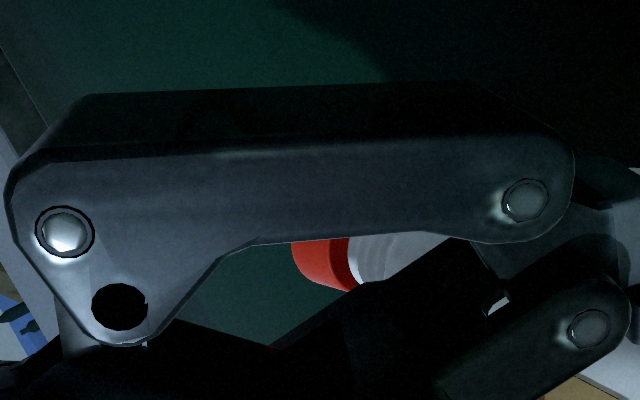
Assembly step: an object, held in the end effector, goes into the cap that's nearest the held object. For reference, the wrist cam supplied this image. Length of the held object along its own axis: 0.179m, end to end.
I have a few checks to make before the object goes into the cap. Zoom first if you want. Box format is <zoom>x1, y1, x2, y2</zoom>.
<zoom>210, 90, 460, 340</zoom>
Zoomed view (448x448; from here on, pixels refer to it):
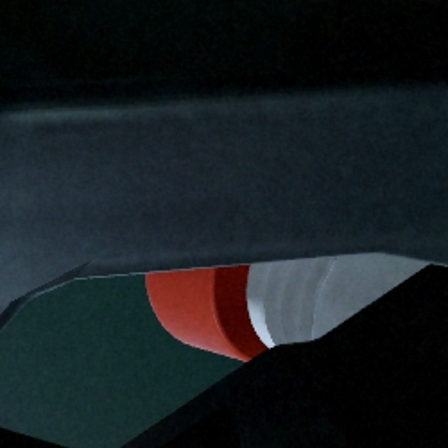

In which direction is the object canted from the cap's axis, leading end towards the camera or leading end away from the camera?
Away

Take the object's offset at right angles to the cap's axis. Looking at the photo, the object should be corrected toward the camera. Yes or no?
No
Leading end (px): (305, 275)
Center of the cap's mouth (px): (277, 277)
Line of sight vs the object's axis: 43 deg
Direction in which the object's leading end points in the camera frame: [-0.56, -0.21, 0.80]
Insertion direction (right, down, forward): [-0.64, -0.08, 0.76]
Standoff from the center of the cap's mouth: 15.3 mm
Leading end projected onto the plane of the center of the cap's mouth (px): (237, 263)
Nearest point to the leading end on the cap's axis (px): (345, 291)
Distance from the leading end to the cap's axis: 9.4 mm
